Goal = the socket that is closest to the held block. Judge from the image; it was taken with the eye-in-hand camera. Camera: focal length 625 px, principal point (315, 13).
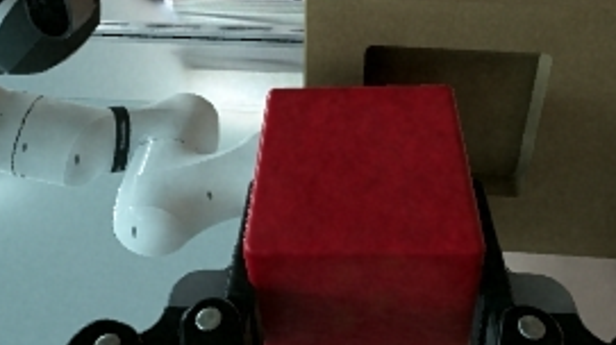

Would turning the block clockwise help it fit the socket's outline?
Yes.
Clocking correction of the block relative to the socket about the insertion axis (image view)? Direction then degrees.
CW 4.0 deg
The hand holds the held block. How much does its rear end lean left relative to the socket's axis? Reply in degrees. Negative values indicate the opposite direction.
-0.3
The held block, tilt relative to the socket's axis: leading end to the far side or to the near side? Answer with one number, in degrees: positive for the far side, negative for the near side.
-8.5
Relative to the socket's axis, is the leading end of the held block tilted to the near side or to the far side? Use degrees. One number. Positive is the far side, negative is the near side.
-8.5
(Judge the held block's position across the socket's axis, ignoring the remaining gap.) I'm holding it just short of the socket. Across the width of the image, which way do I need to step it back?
To the right.
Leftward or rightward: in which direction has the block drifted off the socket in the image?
Leftward
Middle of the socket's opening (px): (448, 125)
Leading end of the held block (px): (360, 147)
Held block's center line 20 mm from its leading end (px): (362, 206)
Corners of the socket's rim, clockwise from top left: (365, 44), (553, 53), (522, 197), (356, 187)
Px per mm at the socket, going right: 3.5
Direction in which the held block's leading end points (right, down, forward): [0.04, -0.58, 0.82]
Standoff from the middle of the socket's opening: 10 mm
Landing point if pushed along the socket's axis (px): (361, 126)
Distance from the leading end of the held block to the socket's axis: 25 mm
